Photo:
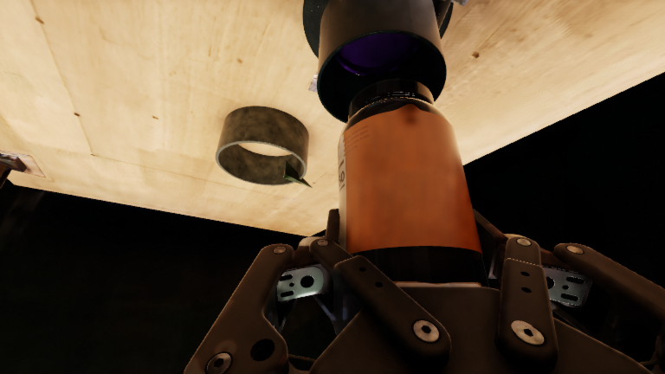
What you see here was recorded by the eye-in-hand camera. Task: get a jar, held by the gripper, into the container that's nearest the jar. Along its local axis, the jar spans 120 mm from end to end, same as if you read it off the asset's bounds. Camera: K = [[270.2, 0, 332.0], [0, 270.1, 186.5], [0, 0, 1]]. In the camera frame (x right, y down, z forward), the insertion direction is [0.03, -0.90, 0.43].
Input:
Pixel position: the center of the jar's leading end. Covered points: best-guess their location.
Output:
[389, 111]
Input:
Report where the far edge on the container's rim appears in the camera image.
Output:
[382, 126]
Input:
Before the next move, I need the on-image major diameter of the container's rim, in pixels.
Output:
125
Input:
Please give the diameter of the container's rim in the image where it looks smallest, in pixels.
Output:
92
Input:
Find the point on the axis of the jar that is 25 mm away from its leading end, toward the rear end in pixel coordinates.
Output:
[392, 141]
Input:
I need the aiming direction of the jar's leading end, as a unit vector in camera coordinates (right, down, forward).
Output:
[0.01, -0.90, 0.43]
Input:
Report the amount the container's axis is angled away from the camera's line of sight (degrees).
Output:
45.3
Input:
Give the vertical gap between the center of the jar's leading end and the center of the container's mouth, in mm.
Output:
4.7
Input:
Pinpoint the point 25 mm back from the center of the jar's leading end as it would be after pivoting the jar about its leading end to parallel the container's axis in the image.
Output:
[392, 141]
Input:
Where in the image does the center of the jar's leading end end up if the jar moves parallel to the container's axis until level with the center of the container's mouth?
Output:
[389, 105]
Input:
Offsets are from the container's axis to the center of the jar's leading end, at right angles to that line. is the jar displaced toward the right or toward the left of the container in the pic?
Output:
toward the right
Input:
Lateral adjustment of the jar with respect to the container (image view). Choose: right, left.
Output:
Left
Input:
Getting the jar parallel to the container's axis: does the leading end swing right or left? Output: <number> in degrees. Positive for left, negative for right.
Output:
-1.2
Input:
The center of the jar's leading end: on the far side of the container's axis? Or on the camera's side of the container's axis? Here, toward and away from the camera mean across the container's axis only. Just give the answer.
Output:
Far side
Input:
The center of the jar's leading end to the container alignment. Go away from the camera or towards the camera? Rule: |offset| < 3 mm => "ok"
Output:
Towards
